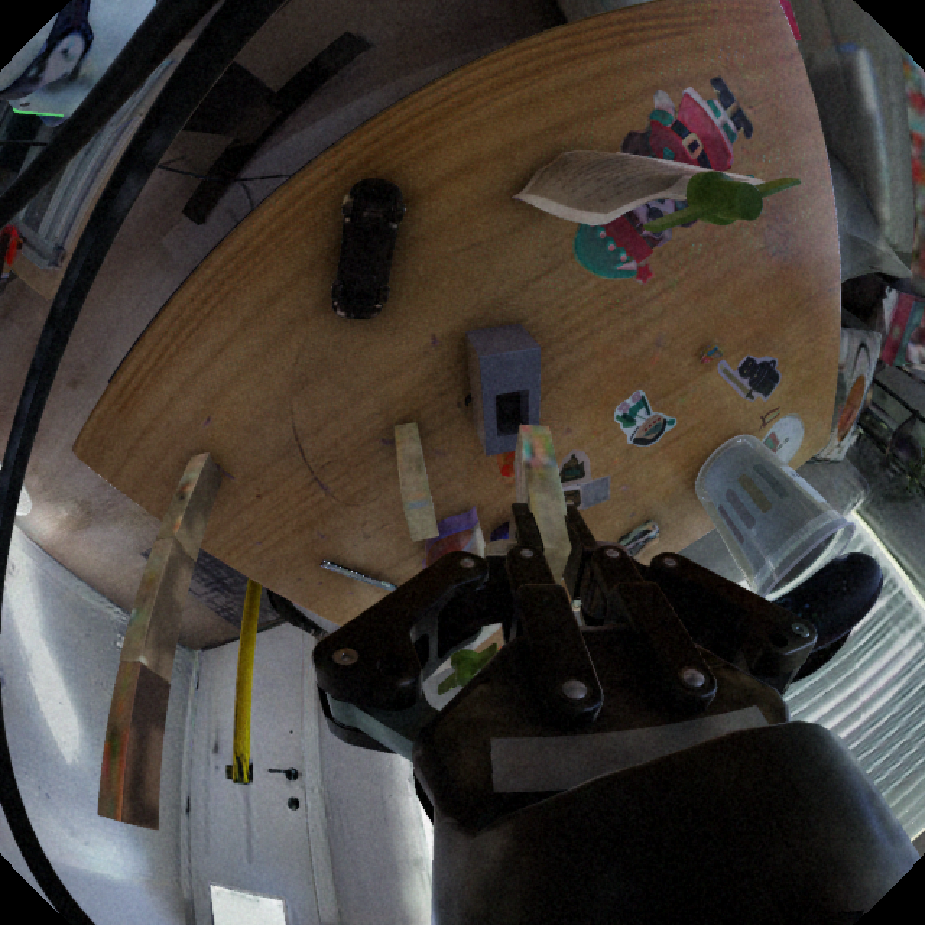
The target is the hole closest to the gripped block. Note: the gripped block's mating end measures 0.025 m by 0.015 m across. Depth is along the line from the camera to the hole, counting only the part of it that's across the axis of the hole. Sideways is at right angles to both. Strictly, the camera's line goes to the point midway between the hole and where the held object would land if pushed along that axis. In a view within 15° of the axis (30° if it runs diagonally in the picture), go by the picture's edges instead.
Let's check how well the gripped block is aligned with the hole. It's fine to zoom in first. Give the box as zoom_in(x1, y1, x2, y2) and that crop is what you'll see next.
zoom_in(400, 350, 680, 630)
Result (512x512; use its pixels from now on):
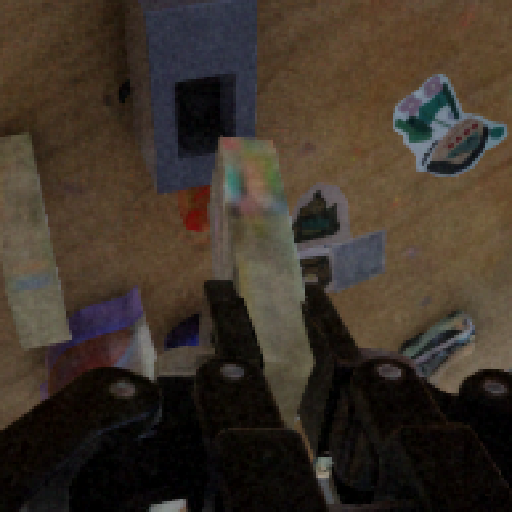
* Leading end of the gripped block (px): (239, 174)
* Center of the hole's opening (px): (206, 117)
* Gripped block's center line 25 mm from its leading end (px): (249, 235)
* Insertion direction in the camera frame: [-0.19, -0.63, 0.76]
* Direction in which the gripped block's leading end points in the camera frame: [0.03, -0.64, 0.77]
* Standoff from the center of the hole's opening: 30.8 mm
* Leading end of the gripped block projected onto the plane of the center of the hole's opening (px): (207, 114)
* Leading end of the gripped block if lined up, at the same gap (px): (237, 177)

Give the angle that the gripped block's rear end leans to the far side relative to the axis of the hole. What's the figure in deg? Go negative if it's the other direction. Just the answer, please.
-6.0

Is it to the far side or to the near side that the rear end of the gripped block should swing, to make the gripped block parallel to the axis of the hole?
Far side

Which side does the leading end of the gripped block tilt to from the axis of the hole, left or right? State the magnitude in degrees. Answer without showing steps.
11.3 degrees right

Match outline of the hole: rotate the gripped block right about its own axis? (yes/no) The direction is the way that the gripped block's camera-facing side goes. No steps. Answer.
No

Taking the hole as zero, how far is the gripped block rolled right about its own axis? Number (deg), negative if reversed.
+7.6

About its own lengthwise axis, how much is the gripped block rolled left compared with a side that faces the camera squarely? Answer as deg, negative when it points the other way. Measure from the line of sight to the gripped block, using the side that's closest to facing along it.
-15.4

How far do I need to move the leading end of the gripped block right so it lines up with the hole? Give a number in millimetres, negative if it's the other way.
-0.8
